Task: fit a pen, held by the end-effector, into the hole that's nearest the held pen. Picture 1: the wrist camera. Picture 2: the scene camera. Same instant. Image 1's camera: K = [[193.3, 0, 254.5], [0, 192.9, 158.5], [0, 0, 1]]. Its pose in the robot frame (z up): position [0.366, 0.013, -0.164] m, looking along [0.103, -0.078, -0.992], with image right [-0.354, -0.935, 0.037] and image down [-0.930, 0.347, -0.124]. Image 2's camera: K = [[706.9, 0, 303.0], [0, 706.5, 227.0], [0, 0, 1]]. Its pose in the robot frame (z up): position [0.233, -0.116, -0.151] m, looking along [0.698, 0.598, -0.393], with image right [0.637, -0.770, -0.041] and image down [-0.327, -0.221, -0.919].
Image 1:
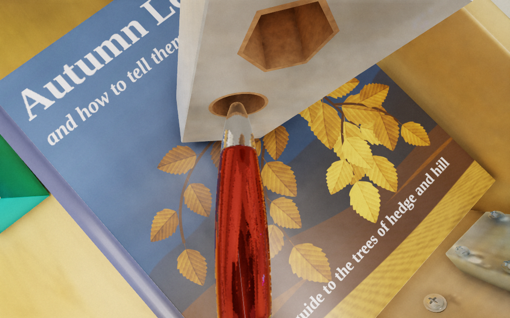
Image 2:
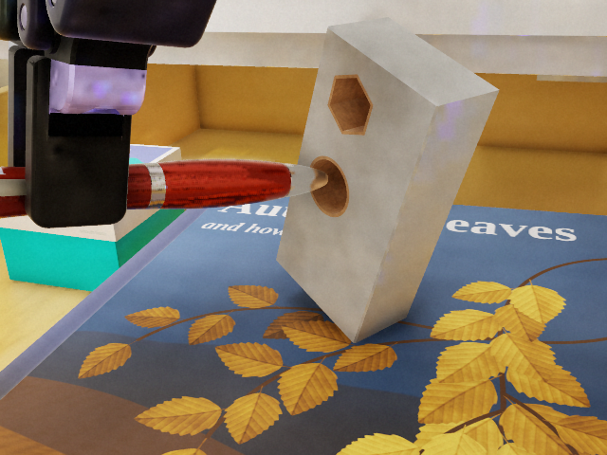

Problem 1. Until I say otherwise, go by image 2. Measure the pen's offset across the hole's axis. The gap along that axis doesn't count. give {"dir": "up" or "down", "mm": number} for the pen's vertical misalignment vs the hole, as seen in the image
{"dir": "up", "mm": 3}
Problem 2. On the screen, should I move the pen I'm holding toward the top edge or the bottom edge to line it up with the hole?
bottom
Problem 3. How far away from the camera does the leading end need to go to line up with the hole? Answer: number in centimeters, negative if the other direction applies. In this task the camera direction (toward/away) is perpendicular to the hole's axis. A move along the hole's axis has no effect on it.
0.1
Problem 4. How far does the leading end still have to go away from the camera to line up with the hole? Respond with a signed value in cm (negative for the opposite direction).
0.1
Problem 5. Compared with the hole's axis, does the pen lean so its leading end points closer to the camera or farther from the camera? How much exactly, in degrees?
0.8° closer
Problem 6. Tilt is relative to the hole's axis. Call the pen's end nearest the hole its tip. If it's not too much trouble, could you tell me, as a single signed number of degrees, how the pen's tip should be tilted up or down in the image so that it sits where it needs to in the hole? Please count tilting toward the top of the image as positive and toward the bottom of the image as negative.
+11.9°
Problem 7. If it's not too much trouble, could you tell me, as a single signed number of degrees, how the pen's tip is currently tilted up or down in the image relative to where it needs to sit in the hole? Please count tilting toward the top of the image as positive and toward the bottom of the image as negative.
-11.9°
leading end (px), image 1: (236, 105)
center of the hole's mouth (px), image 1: (238, 106)
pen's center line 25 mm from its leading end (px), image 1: (240, 186)
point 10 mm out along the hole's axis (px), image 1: (243, 136)
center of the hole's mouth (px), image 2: (328, 186)
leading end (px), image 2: (325, 178)
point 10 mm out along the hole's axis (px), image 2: (302, 195)
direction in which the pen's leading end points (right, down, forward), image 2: [0.83, -0.07, 0.55]
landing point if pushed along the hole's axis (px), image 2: (326, 178)
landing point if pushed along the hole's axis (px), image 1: (236, 103)
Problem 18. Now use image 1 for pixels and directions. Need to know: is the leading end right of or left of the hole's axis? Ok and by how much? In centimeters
0.1 cm left
